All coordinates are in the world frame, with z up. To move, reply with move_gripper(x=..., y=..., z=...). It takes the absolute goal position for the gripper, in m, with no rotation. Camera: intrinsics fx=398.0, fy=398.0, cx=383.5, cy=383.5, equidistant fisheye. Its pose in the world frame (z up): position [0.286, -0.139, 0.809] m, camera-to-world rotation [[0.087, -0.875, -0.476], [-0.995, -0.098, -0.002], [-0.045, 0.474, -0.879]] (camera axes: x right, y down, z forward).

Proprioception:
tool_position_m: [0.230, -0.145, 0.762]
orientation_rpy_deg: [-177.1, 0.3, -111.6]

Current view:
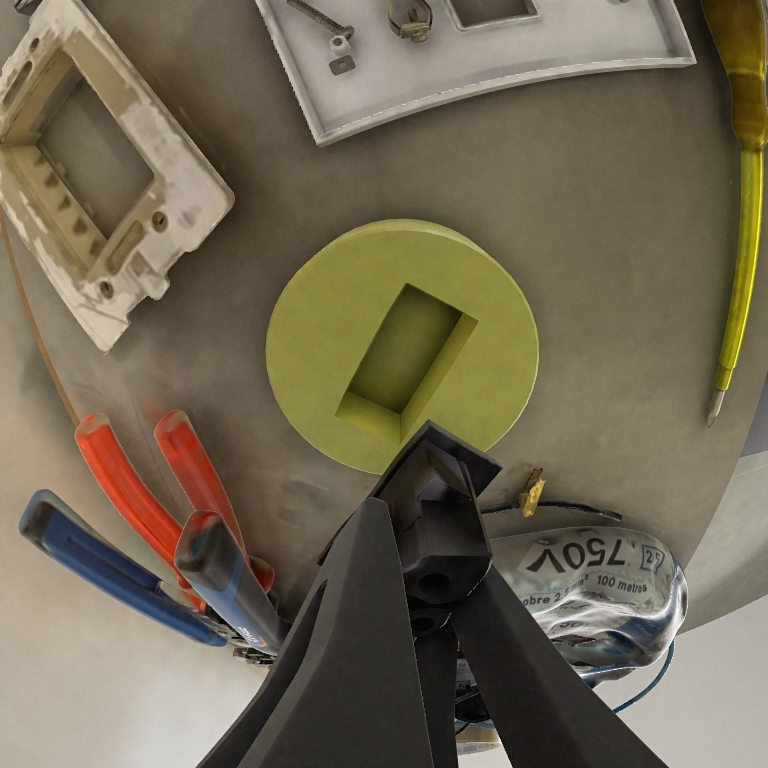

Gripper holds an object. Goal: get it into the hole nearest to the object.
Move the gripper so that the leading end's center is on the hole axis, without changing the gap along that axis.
move_gripper(x=0.243, y=-0.143, z=0.762)

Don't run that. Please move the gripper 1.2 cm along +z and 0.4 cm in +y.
move_gripper(x=0.230, y=-0.141, z=0.774)
